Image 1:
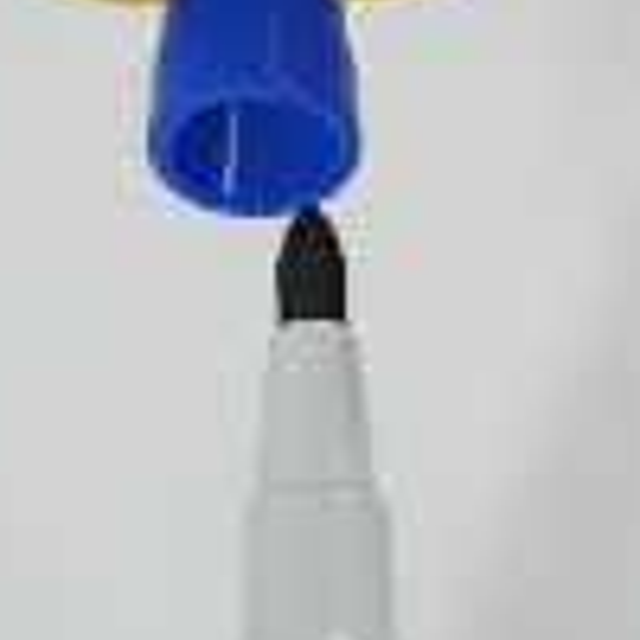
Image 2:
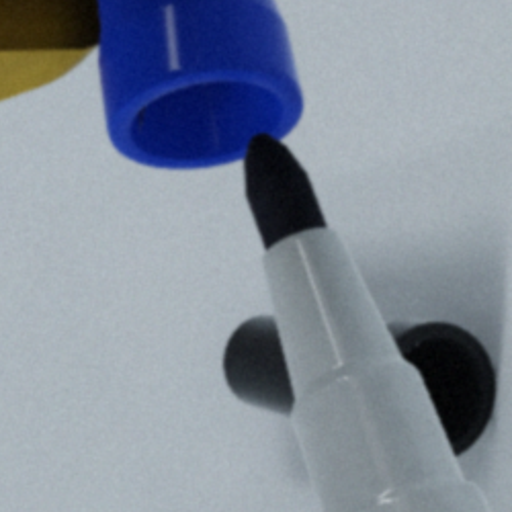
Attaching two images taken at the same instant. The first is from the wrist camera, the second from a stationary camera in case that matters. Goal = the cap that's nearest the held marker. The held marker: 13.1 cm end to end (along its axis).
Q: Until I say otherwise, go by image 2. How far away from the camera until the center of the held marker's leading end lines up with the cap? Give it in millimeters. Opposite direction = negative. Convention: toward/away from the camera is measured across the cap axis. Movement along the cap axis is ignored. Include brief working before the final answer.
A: Image 2: leading end at [258, 136], cap at [206, 122]
Image 1: leading end at [310, 207], cap at [254, 156]
Let g be the gap along the axis, d the offset away from image 2's camera, and s the offset to the right in image 2
s ≈ 3.3 mm
In image 2 it looks 1.6 mm out along the axis: 0.87 g + 0.49 d = 1.6
In image 1 it looks 3.5 mm across the axis (right is positive): -0.77 d + 0.64 s = 3.5
Solving: g = 2.9 mm, d = -1.8 mm
Final answer: 1.8

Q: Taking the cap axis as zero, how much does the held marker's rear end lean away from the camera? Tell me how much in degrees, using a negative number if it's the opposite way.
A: 7

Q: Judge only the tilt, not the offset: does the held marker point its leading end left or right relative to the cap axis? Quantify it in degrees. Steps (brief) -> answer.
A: Leading end at [258, 136]
20 mm back along its center line: [354, 394]
If it were straight, that would be at [306, 393]
The difference has a component of 47.4 px right
At about 14.88 px/mm, that's 47.4 / 14.88 = 3.2 mm
Its rear end leans asin(3.2 / 20) = 9° that way, so its leading end points left
Final answer: 9° left
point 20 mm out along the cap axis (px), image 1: [255, 435]
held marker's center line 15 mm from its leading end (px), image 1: [314, 433]
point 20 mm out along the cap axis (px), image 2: [253, 376]
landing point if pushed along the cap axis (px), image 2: [251, 101]
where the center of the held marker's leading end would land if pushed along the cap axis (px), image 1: [309, 170]
